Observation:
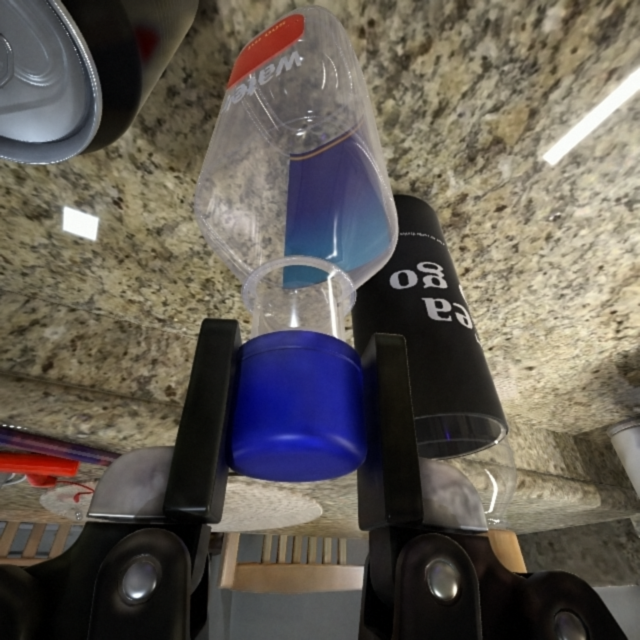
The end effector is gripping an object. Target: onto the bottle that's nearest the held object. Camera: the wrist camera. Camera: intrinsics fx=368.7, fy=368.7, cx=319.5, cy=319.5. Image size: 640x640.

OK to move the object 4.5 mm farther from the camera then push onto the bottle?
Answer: Yes. It's already straight, so go ahead.
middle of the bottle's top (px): [298, 355]
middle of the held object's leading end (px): [297, 366]
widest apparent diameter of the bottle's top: 98 px
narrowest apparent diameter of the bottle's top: 52 px
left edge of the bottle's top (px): [248, 354]
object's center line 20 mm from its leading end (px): [294, 450]
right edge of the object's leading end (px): [360, 367]
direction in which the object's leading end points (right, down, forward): [-0.01, -0.80, 0.60]
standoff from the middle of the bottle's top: 5.9 mm
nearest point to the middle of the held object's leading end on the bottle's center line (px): [297, 375]
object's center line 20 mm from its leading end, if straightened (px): [295, 450]
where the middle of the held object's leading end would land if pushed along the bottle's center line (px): [297, 345]
